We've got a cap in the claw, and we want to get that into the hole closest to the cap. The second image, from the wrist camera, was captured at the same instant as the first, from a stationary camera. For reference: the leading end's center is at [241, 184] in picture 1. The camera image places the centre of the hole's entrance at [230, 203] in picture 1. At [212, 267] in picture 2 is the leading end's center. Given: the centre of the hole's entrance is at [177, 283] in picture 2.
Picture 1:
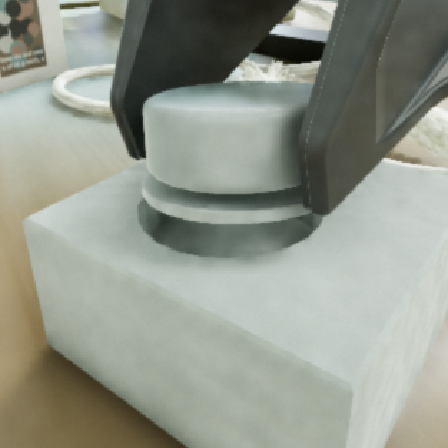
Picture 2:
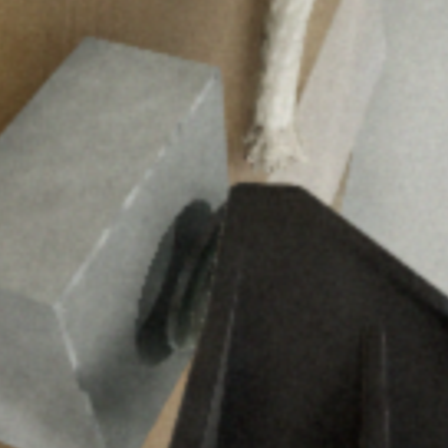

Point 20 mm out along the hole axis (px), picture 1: [229, 87]
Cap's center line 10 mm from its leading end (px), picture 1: [239, 120]
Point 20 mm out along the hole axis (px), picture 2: [281, 317]
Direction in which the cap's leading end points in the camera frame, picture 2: [-0.89, -0.38, 0.26]
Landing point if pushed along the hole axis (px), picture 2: [182, 258]
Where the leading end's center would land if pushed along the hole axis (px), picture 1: [241, 217]

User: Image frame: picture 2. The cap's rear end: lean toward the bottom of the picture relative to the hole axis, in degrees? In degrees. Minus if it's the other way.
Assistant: 7.1

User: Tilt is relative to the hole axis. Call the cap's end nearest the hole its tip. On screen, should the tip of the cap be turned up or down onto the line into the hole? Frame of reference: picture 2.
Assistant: down

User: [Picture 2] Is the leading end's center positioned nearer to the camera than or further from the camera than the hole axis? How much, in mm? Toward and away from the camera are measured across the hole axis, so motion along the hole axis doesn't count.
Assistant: Nearer, 1.7 mm

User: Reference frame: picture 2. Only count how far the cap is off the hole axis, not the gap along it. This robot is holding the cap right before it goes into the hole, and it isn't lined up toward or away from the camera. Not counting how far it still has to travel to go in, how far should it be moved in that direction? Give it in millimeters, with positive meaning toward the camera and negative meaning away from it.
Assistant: -1.7 mm
